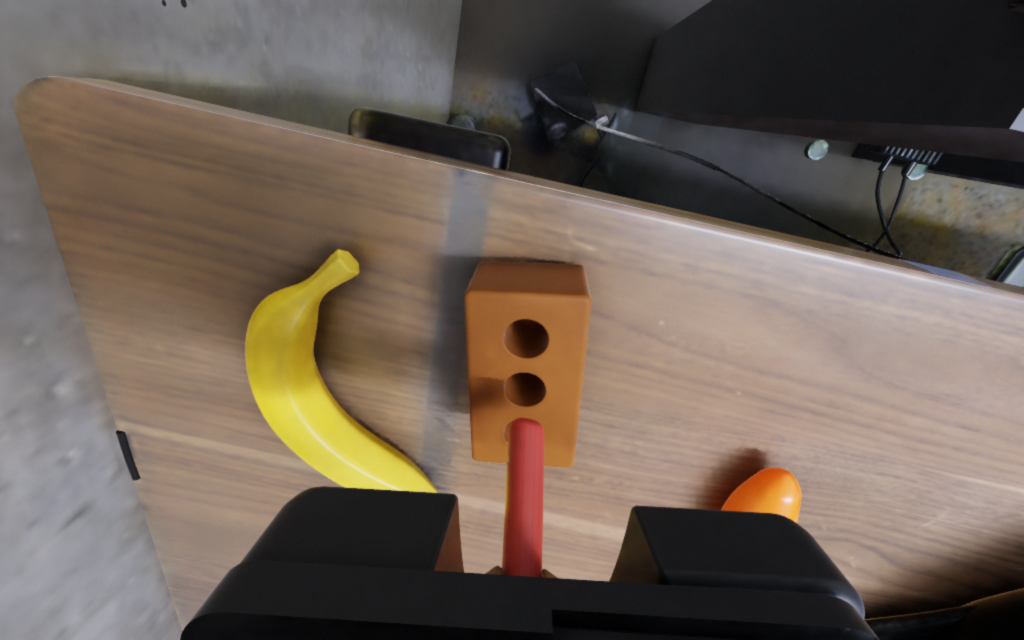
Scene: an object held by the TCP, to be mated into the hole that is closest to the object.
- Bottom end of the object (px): (526, 421)
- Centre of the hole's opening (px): (524, 390)
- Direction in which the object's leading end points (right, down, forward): [0.13, -0.72, 0.68]
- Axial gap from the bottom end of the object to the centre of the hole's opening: 22.0 mm
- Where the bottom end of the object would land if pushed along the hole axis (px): (529, 390)
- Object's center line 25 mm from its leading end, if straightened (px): (523, 466)
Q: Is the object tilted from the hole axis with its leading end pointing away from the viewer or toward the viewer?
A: Toward
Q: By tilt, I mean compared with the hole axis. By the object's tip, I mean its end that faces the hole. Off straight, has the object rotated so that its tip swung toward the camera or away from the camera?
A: Toward the camera
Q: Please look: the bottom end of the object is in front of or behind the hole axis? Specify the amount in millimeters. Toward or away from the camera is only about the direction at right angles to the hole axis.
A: 0.0 mm
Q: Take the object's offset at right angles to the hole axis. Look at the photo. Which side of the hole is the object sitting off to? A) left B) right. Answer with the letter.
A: B
